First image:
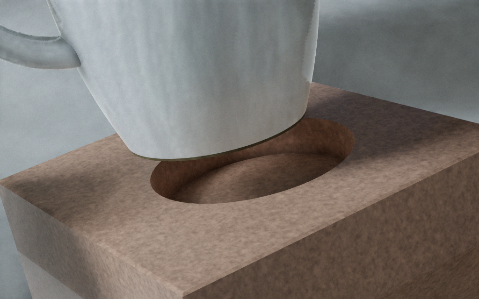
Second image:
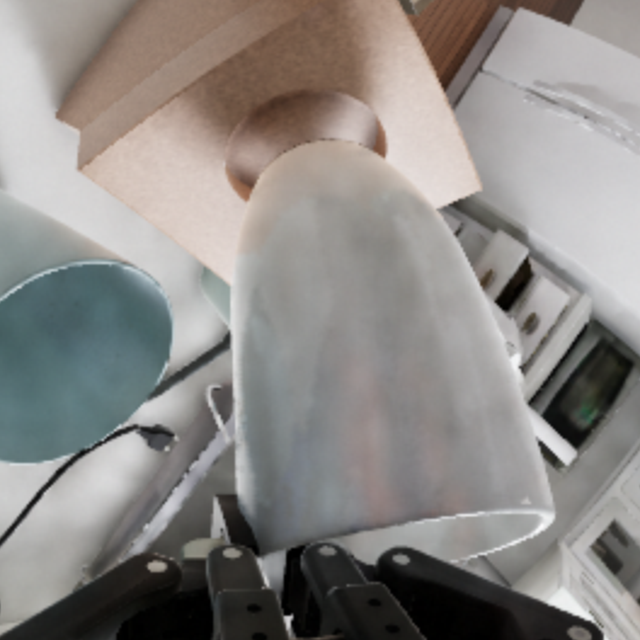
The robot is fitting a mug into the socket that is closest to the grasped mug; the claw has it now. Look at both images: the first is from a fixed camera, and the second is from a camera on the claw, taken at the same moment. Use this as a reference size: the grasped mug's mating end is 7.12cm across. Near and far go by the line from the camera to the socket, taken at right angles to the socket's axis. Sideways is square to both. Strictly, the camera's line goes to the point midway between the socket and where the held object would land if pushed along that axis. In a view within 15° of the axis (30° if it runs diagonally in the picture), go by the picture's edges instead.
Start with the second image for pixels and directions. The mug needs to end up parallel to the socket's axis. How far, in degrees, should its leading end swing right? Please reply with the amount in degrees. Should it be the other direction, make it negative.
-1

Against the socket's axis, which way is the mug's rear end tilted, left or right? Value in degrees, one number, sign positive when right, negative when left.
-1

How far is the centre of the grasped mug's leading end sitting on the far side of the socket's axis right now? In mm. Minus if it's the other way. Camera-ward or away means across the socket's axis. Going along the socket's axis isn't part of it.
9.6

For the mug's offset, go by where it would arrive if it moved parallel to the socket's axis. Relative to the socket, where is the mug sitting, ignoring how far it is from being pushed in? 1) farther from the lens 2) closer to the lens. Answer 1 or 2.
1

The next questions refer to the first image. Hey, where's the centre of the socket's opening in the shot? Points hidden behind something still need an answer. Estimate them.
(251, 157)

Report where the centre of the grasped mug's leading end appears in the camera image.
(217, 126)

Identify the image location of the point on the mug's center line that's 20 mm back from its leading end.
(204, 70)

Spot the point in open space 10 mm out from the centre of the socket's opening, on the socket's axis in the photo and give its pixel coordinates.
(245, 130)

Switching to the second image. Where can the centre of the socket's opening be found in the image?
(307, 158)

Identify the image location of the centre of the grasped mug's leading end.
(323, 195)

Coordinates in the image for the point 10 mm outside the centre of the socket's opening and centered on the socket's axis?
(312, 173)

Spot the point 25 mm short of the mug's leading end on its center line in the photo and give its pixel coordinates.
(336, 237)

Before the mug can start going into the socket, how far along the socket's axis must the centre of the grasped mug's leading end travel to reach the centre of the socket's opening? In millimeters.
14.9 mm

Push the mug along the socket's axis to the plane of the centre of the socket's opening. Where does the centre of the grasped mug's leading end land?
(315, 173)

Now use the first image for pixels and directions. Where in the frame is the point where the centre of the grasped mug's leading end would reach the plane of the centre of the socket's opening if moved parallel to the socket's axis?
(226, 166)
